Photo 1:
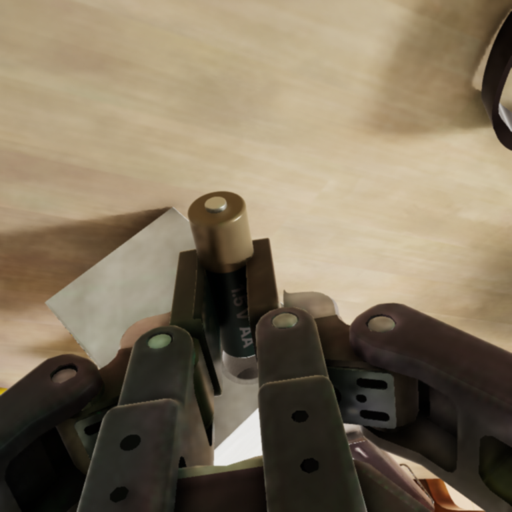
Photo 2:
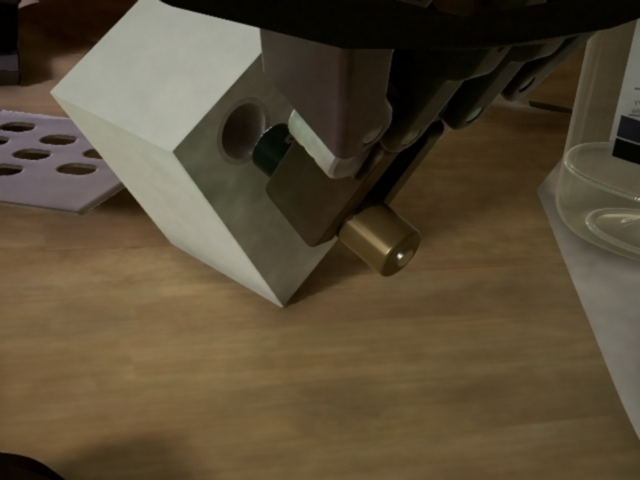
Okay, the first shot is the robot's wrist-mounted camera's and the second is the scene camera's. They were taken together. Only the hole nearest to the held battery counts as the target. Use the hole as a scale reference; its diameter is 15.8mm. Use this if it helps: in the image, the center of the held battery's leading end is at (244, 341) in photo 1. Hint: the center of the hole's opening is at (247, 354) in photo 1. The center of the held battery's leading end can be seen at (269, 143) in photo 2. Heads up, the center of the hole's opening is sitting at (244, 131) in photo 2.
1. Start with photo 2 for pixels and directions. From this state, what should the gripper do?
Swing the held battery's tail end 14° toward the top of the picture and 9° nearer to the camera, pivoting on its leading end. Then push it straight in.
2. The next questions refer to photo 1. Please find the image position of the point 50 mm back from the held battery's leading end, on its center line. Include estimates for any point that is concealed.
(215, 203)
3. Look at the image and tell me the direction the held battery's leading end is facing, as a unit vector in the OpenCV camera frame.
[0.12, 0.75, 0.65]
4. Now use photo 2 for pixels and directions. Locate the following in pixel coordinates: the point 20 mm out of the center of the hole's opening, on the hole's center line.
(296, 154)
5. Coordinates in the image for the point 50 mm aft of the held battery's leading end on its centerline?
(405, 257)
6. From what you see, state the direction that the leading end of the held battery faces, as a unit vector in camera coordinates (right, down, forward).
[-0.68, -0.60, 0.43]
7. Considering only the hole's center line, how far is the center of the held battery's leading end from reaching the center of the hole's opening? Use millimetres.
9.9 mm
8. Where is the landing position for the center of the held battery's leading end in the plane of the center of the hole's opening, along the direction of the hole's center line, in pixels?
(244, 132)
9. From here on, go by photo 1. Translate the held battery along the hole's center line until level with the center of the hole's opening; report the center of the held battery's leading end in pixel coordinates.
(247, 354)
